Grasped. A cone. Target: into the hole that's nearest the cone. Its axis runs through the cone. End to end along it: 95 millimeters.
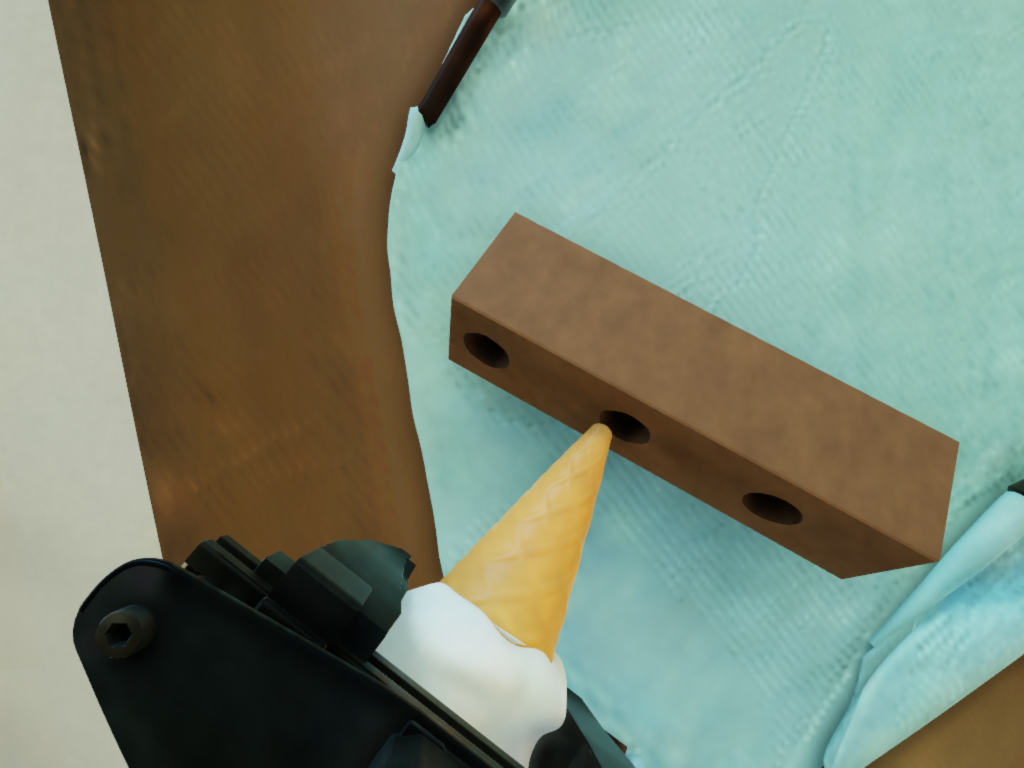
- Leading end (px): (604, 426)
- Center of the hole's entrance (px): (624, 427)
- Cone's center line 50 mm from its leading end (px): (501, 609)
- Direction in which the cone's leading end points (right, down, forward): [0.52, -0.78, 0.36]
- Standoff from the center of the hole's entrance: 4 mm
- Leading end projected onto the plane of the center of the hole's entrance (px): (610, 415)
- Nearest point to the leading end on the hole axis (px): (618, 438)
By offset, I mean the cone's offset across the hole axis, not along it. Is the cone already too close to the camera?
Yes
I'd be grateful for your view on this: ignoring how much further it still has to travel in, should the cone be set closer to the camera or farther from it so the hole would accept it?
farther
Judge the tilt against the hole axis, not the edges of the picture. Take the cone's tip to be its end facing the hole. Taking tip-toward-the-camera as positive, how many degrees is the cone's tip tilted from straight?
4 degrees
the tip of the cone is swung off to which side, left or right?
right
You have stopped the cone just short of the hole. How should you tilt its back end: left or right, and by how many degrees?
Right, 2°
